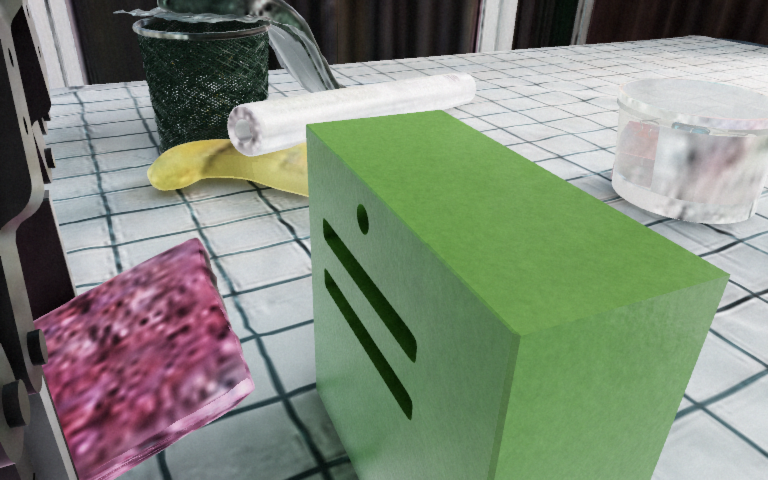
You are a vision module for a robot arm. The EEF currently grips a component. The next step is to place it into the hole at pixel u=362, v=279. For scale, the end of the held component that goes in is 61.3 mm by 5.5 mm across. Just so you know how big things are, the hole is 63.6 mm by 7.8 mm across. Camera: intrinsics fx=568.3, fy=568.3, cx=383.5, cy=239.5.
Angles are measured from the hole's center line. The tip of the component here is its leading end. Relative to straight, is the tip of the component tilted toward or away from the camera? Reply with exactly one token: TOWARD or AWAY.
TOWARD
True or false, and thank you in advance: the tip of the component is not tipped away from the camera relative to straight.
True
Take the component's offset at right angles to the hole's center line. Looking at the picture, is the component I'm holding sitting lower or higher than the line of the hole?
higher
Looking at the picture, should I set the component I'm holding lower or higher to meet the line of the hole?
lower
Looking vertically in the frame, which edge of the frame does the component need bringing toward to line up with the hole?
The bottom edge
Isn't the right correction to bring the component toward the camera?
No
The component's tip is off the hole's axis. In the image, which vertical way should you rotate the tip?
Down
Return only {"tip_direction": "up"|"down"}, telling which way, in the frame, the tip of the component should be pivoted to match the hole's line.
{"tip_direction": "down"}
